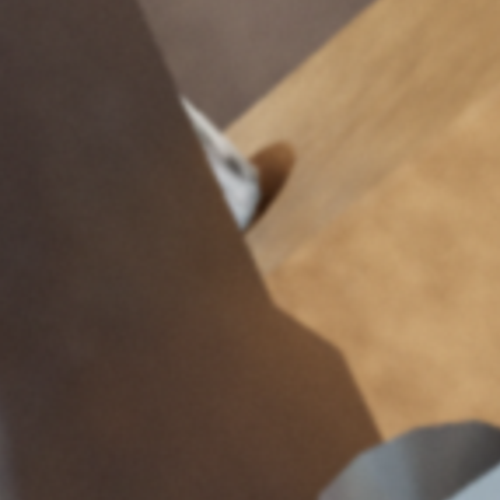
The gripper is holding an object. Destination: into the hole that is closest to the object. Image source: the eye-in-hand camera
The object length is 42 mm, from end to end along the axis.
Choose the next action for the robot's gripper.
Tilt the object's rear end 6° away from the viewer, pivoting on its leading end. Shift the object 2.2 mm toward the top of the picture and 2.7 mm away from the viewer. Then slide it straight in.

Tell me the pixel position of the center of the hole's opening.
(234, 204)

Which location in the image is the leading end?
(205, 229)

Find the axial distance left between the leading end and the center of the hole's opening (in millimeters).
1.2

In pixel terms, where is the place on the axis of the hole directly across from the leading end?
(221, 191)

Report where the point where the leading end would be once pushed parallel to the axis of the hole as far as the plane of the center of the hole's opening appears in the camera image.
(220, 243)

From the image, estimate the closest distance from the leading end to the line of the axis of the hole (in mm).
3.4
